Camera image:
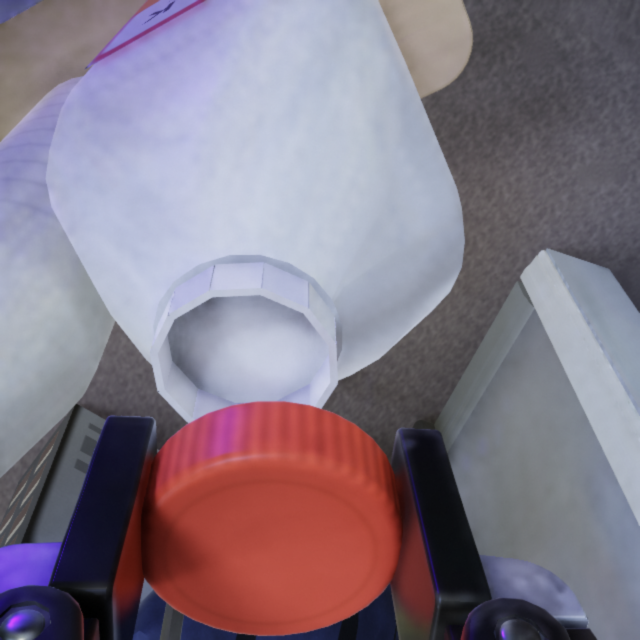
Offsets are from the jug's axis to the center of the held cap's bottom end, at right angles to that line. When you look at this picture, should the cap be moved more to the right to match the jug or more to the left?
left
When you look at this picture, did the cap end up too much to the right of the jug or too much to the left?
right
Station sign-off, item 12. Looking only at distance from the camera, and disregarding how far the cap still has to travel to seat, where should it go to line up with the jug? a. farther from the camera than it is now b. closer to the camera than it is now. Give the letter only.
b
